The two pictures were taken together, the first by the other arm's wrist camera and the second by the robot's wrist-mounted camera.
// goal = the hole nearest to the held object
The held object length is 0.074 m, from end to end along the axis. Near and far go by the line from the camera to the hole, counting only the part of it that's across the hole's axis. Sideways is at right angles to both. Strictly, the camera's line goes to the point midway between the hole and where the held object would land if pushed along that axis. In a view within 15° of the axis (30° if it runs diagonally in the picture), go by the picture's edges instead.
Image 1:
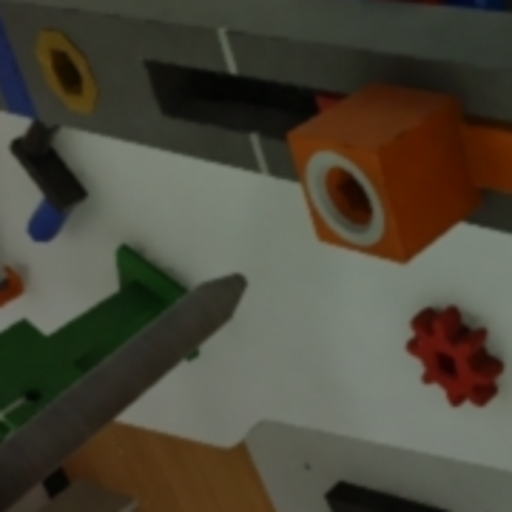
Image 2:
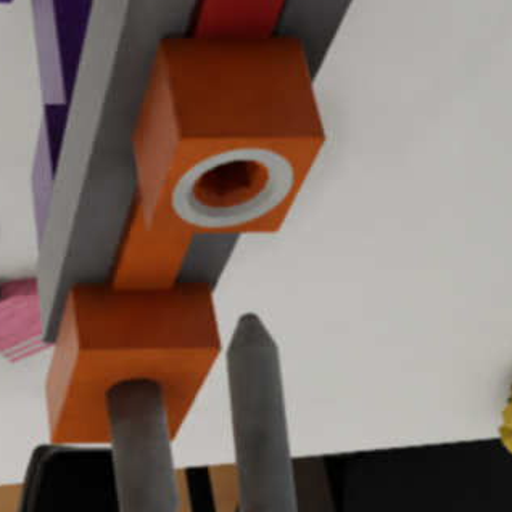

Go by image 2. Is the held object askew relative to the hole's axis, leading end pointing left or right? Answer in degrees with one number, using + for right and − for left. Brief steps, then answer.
Leading end at (248, 316)
20 mm back along its center line: (263, 468)
If it were straight, that would be at (277, 463)
The difference has a component of 14.8 px left
At about 9.3 px/mm, that's 14.8 / 9.3 = 1.6 mm
Its tail end leans asin(1.6 / 20) = 5° that way, so its leading end points right
Final answer: 5
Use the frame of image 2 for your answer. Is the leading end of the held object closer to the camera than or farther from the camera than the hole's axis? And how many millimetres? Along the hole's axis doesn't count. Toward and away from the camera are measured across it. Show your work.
Image 2: leading end at (248, 316), hole at (231, 189)
Image 1: leading end at (242, 278), hole at (344, 199)
Let g be the gap along the axis, d the offset away from image 2's camera, and s the offset to the right in image 2
s ≈ -1.1 mm
In image 2 it looks 15.1 mm out along the axis: 0.79 g + 0.62 d = 15.1
In image 1 it looks 16.0 mm out along the axis: 0.85 g - 0.53 d - 0.08 s = 16.0
Solving: g = 18.9 mm, d = 0.3 mm
Final answer: Farther, 0.3 mm
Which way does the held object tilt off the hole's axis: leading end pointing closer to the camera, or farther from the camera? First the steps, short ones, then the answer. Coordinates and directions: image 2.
If it were straight, the held object would be seen about 58° from end-on
It's seen about 60° from end-on
Its tail end leans 60 - 58 = 2° farther from the camera, so its leading end points closer to the camera
Final answer: Closer
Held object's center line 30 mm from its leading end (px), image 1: (46, 441)
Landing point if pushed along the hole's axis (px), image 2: (223, 193)
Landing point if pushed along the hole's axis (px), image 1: (349, 205)
